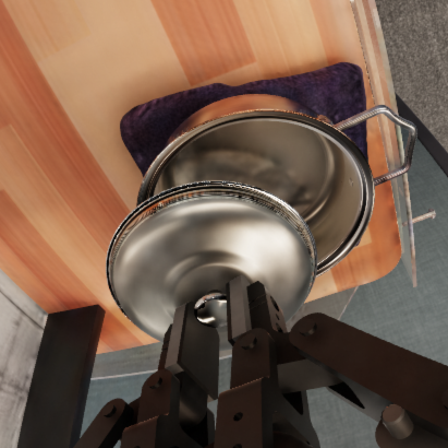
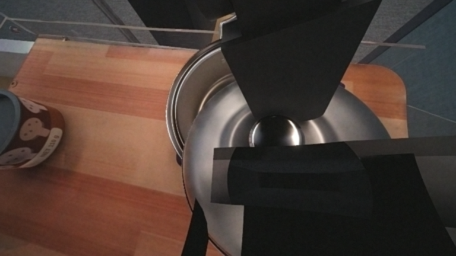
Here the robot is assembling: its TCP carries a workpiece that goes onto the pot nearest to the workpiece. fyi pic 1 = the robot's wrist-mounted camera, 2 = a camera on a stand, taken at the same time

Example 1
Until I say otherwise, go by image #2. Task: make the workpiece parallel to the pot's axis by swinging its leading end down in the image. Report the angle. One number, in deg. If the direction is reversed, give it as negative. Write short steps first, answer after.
Leading end at (272, 152)
20 mm back along its center line: (275, 140)
If it were straight, that would be at (285, 147)
The difference has a component of 7.9 px up in the image
At about 3.08 px/mm, that's 7.9 / 3.08 = 2.6 mm
Its back end leans asin(2.6 / 20) = 7° that way, so its leading end points down in the image
Final answer: -7

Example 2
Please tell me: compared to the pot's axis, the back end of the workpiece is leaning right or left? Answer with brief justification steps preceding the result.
Leading end at (272, 152)
20 mm back along its center line: (275, 140)
If it were straight, that would be at (285, 147)
The difference has a component of 8.9 px left
At about 3.17 px/mm, that's 8.9 / 3.17 = 2.8 mm
Its back end leans asin(2.8 / 20) = 8° that way, so its leading end points right
Final answer: left

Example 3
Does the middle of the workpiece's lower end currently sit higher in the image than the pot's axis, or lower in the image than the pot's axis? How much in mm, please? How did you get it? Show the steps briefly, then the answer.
Leading end at (272, 152), pot at (247, 103)
Gap along the axis ≈ 10.9 mm
Pushed straight on, it lands at (267, 153)
Its miss has a component of 49.8 px down in the image
Scale that way ≈ 1.73 px/mm
Offset = 49.8 / 1.73 = 28.8 mm
Final answer: lower, 28.8 mm
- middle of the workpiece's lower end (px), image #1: (212, 277)
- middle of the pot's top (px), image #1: (258, 216)
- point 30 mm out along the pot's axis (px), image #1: (267, 272)
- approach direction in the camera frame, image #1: [-0.07, -0.54, 0.84]
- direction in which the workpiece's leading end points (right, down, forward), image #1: [-0.10, -0.37, 0.92]
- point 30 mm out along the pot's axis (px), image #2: (250, 72)
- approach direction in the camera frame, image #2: [0.09, 0.23, 0.97]
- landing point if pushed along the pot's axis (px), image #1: (212, 258)
